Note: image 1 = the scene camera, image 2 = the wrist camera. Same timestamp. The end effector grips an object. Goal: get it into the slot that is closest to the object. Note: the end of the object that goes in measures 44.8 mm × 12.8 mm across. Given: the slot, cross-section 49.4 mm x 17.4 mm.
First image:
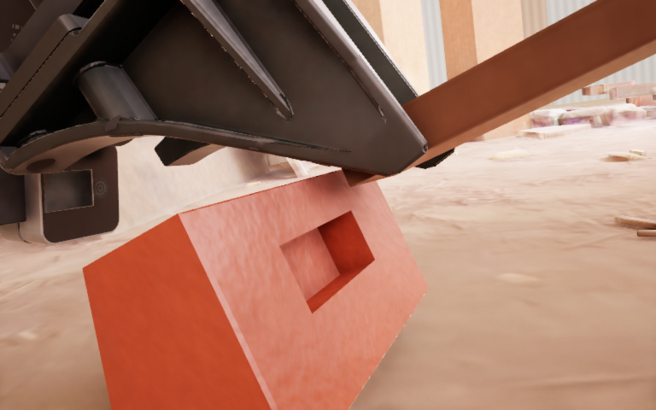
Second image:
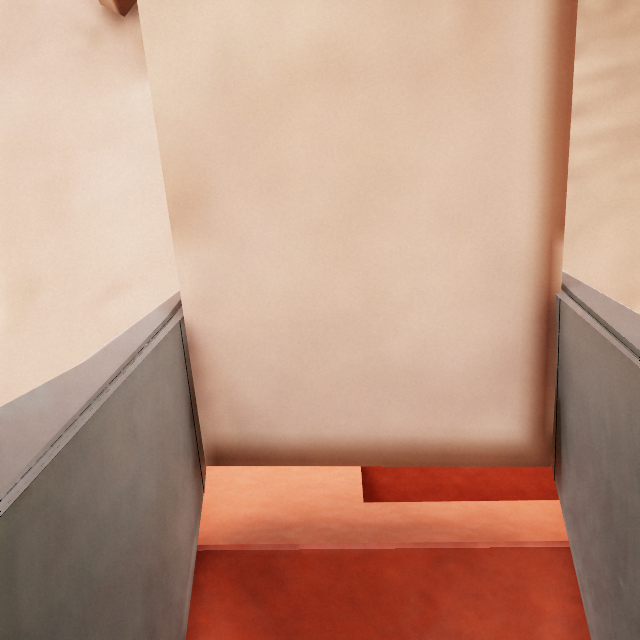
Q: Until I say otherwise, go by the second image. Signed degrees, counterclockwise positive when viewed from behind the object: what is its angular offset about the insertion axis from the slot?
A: -2
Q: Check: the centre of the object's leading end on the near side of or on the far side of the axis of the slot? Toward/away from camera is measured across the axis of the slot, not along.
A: Near side
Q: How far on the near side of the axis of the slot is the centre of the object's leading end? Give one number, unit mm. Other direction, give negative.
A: 23.3
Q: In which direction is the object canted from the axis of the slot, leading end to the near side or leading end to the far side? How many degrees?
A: 1 degree to the near side
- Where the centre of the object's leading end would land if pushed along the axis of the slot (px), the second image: [376, 536]
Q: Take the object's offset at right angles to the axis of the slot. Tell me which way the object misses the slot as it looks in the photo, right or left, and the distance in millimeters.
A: Left, 19.9 millimeters
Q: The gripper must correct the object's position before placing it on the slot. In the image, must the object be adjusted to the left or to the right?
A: To the right
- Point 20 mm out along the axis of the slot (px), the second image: [513, 360]
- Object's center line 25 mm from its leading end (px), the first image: [440, 125]
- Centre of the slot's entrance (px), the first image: [334, 253]
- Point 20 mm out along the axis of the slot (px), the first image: [398, 225]
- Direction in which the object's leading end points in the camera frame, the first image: [-0.83, 0.39, 0.39]
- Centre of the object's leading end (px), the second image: [375, 454]
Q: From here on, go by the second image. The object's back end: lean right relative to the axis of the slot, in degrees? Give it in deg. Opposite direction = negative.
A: -1
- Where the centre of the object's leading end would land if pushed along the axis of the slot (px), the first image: [333, 178]
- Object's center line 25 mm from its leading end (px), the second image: [367, 268]
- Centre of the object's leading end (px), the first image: [365, 162]
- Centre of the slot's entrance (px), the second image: [511, 479]
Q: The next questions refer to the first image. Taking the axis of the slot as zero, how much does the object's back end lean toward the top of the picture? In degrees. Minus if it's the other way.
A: -1
